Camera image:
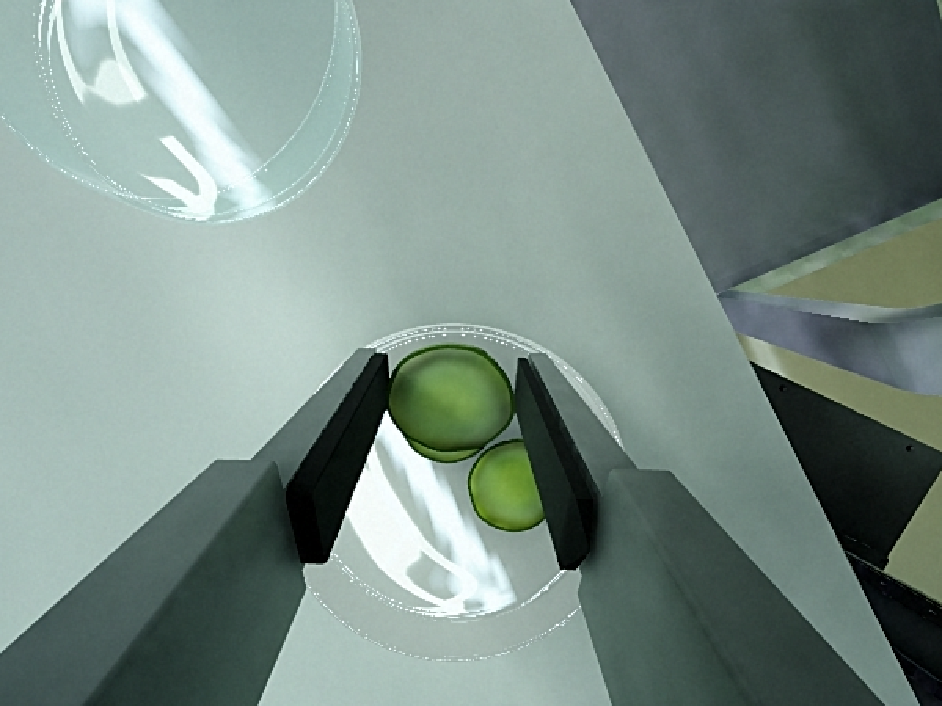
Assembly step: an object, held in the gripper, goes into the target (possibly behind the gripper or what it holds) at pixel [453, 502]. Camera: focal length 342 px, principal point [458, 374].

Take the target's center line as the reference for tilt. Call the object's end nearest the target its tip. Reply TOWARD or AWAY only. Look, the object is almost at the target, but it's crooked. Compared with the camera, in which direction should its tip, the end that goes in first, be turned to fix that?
AWAY

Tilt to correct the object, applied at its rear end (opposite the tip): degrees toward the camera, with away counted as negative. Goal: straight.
23°

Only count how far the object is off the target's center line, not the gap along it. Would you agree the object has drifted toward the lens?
Yes

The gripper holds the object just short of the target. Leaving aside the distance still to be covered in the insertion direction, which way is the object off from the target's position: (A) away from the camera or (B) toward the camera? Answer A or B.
B
